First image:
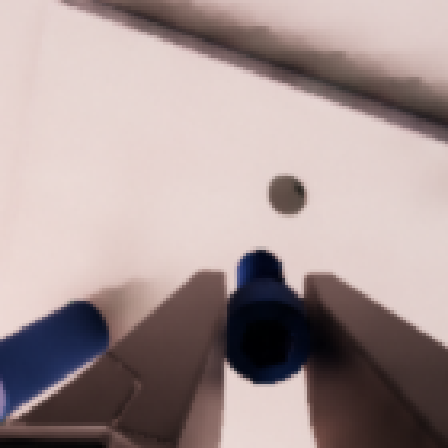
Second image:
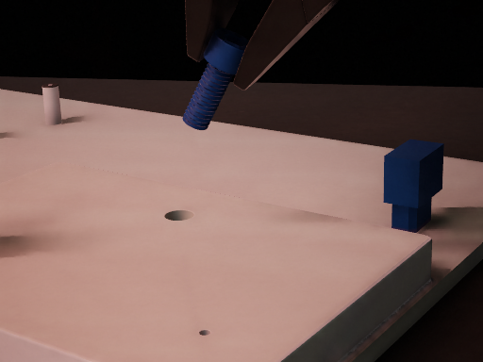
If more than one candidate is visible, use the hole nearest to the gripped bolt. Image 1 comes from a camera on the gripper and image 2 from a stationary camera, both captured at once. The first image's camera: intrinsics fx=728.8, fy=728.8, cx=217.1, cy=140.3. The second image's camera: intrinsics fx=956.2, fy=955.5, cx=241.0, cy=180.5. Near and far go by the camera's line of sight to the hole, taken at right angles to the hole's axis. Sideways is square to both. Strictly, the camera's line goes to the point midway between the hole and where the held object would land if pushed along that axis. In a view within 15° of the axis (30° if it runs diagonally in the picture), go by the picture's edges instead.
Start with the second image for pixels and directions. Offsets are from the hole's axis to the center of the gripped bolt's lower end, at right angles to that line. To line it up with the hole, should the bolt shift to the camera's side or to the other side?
the other side
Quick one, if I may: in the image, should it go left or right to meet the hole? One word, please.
left
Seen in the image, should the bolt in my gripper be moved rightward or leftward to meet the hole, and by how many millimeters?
Leftward, 6.2 mm
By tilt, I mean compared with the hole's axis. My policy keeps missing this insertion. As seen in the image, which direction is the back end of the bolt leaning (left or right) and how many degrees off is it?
Right, 26 degrees
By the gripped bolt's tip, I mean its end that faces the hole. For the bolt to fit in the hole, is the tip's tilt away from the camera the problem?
Yes
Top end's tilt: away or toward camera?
toward
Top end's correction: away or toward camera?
away
